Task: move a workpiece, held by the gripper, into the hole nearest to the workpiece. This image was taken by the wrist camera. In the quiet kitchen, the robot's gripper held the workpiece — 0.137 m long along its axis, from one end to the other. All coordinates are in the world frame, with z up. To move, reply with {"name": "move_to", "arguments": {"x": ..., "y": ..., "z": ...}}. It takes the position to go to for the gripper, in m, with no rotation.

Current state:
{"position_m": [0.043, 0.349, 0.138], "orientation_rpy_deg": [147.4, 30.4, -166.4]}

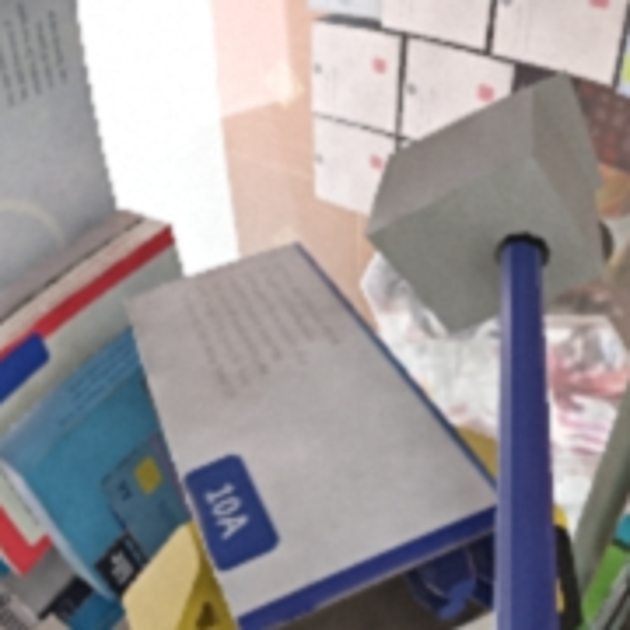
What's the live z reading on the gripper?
0.138
